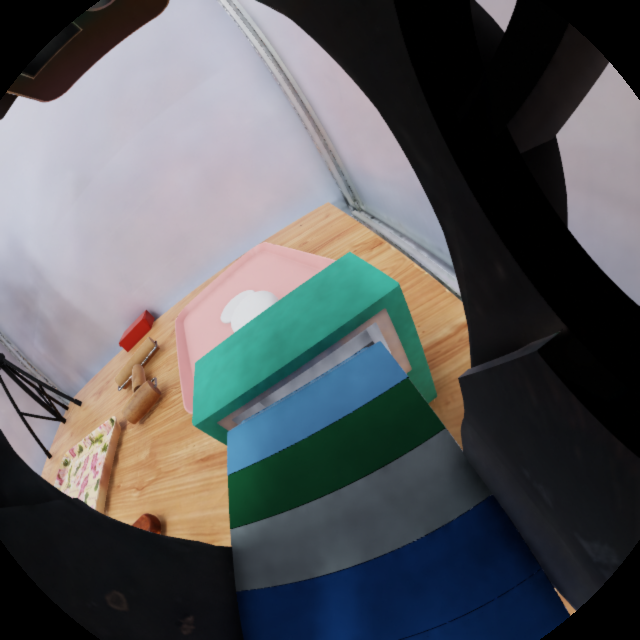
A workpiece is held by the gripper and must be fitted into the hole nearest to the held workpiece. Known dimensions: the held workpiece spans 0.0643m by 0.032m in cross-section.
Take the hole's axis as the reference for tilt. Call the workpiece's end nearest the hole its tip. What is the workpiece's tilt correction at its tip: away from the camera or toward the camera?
The tip needs 4.2° toward the camera.
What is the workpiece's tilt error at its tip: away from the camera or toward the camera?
The tip is off by 4.2° away from the camera.
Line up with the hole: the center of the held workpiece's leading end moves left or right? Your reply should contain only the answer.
Right
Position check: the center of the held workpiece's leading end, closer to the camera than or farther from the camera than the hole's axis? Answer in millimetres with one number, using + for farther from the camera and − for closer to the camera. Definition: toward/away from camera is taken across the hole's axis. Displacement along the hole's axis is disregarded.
-4
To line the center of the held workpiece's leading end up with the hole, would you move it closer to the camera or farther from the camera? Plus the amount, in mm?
4 mm farther
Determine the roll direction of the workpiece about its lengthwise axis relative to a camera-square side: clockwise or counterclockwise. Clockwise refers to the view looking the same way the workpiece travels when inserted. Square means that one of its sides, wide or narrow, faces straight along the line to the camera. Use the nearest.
Counterclockwise
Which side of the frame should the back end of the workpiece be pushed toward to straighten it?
Right
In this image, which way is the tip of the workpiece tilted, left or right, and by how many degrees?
Right, 4.9 degrees
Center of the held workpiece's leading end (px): (318, 406)
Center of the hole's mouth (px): (322, 397)
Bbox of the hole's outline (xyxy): [231, 321, 401, 451]
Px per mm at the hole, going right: 2.4
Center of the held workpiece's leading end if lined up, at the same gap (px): (327, 408)
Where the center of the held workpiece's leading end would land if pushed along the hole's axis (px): (313, 395)
